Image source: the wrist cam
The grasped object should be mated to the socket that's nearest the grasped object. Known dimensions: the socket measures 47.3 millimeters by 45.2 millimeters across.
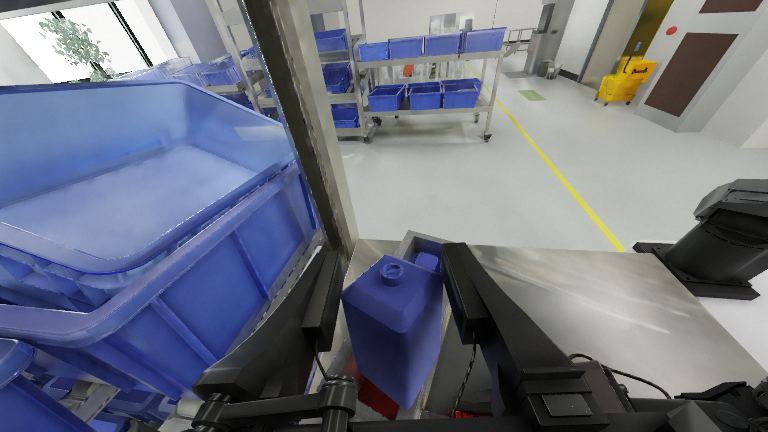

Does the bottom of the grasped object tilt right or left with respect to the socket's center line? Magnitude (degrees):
3° left
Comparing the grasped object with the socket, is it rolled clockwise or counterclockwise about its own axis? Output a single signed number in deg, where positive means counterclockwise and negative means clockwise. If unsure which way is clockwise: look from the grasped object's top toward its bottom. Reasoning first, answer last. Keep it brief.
Across its bottom, its midline runs from (375, 342) to (426, 378)
Matched to the socket, that would run from (372, 346) to (428, 372)
So it's rolled about 10° clockwise
Final answer: -10
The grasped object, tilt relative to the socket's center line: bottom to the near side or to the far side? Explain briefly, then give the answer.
If it were straight, the grasped object would be seen about 18° from end-on
It's seen about 31° from end-on
Its top leans 31 - 18 = 13° to the far side, so its bottom points to the near side
Final answer: near side
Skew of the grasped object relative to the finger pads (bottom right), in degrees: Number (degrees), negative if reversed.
0
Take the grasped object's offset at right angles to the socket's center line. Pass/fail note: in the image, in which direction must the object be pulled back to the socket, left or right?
Left
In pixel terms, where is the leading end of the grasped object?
(398, 358)
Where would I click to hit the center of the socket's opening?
(379, 364)
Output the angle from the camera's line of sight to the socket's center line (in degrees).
18
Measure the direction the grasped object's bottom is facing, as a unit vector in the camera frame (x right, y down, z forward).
[0.08, 0.89, 0.45]
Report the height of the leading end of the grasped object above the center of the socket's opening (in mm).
9.6
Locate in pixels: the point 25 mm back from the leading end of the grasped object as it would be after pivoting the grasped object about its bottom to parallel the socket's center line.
(397, 344)
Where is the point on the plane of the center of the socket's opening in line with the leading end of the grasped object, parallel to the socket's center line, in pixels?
(399, 363)
